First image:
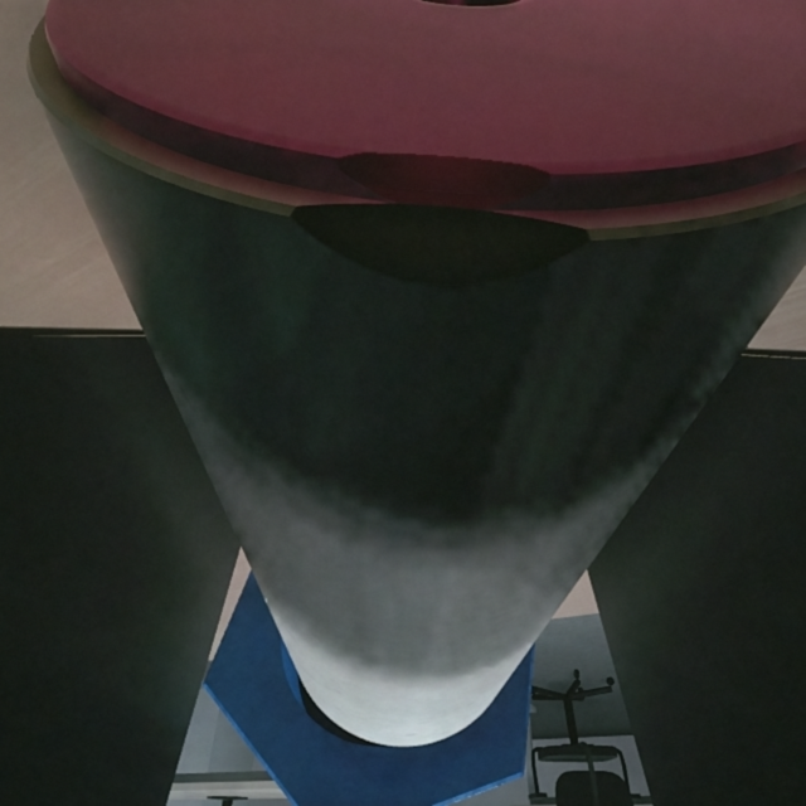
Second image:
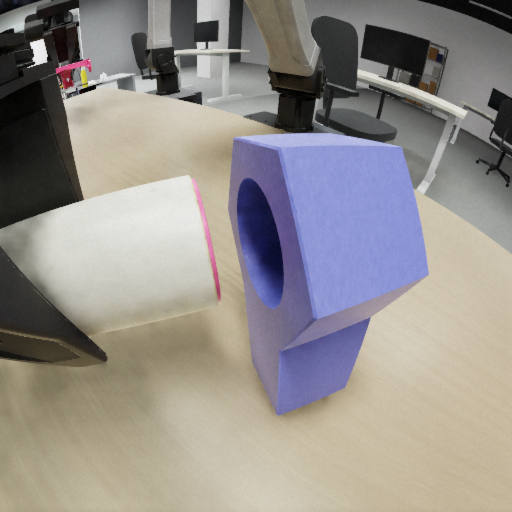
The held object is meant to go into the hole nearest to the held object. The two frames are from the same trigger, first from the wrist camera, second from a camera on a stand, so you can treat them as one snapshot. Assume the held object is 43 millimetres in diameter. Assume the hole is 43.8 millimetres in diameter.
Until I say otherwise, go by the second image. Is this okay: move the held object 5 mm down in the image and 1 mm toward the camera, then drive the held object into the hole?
Yes. It's already straight, so go ahead.
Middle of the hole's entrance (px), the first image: [381, 629]
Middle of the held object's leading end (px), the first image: [402, 618]
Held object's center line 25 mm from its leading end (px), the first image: [407, 566]
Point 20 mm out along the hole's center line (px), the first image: [381, 599]
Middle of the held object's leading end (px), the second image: [205, 240]
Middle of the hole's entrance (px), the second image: [255, 244]
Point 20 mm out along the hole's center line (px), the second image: [196, 256]
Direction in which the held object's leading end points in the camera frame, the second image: [0.94, -0.22, 0.25]
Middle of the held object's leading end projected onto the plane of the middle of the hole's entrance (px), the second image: [252, 230]
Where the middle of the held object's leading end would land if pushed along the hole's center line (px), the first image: [400, 640]

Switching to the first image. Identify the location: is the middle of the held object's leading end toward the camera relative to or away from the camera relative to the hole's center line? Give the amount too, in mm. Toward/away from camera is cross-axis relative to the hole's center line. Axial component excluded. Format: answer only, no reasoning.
2 mm toward

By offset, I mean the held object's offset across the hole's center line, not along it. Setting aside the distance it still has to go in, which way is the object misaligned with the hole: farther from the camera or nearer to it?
Nearer
